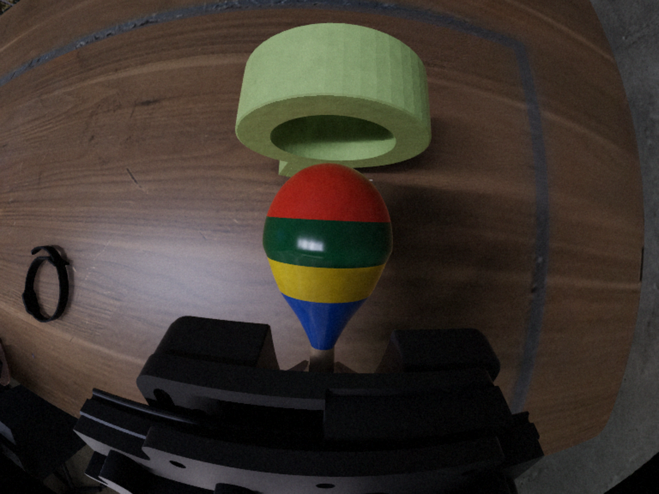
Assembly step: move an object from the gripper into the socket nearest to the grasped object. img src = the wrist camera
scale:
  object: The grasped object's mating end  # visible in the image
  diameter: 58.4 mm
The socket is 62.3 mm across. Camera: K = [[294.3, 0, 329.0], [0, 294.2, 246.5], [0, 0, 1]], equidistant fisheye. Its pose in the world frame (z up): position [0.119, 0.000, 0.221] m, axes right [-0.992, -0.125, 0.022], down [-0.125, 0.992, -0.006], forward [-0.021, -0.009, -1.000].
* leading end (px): (331, 163)
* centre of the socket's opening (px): (332, 142)
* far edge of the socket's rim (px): (331, 160)
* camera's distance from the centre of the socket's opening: 14.9 cm
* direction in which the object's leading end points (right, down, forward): [0.05, -0.99, -0.12]
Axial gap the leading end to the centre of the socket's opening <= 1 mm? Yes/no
no
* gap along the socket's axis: 14.3 mm
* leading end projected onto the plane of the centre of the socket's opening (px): (332, 134)
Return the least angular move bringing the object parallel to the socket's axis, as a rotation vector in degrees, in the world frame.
[7, 1, 0]
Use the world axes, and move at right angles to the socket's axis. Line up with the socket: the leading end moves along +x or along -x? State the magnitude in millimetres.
0.3 mm -x
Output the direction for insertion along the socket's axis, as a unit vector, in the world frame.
[0.08, -1.00, 0.00]
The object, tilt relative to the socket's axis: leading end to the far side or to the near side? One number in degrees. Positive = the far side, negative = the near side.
-7
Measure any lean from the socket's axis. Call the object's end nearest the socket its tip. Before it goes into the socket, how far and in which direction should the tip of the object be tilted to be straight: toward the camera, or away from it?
7° away from the camera
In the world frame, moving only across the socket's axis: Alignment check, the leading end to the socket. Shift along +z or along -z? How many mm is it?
9.5 mm -z
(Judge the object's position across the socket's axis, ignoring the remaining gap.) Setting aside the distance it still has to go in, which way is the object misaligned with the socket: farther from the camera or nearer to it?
Nearer
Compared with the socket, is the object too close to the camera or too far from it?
Too close
